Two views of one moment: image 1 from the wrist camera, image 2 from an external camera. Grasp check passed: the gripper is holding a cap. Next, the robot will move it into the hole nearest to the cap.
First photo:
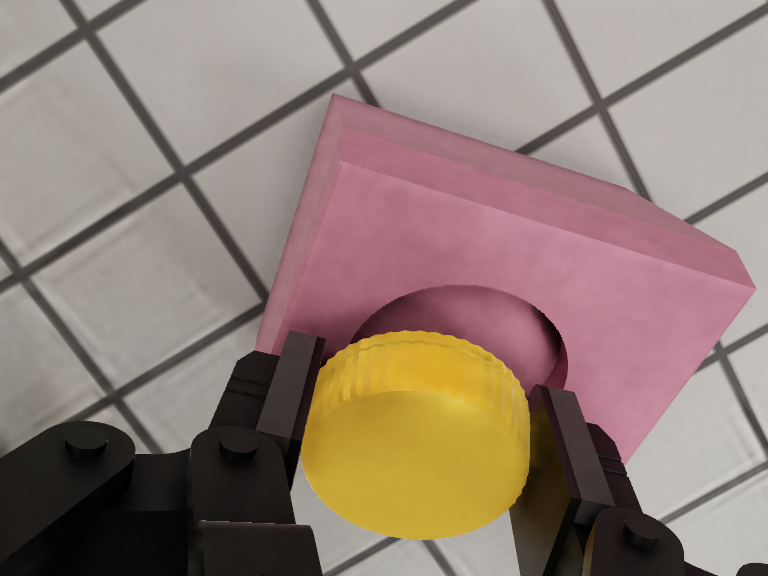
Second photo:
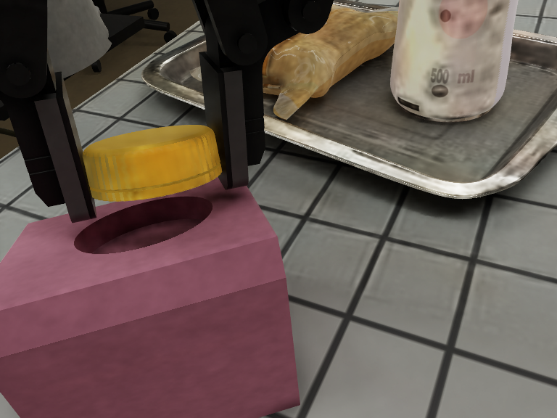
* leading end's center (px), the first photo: (417,414)
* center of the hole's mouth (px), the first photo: (455,374)
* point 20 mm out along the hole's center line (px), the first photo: (461,453)
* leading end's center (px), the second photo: (157,181)
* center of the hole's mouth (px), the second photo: (144,222)
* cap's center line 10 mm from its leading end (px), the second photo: (151,149)
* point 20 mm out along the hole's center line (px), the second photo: (125,159)
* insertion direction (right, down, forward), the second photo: [0.19, 0.92, 0.34]
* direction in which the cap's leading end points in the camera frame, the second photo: [0.13, 0.94, 0.30]
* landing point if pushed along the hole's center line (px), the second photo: (167,214)
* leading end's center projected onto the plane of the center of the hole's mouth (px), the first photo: (416,373)
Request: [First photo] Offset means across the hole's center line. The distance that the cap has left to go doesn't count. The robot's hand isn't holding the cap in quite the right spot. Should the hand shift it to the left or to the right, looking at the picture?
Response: It should shift it to the right.
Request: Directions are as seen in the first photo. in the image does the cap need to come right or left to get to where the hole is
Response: right
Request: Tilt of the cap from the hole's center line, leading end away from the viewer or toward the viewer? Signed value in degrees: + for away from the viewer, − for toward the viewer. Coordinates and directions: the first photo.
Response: 0
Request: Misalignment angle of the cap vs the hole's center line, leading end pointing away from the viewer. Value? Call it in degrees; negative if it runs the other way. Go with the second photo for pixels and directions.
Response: -1
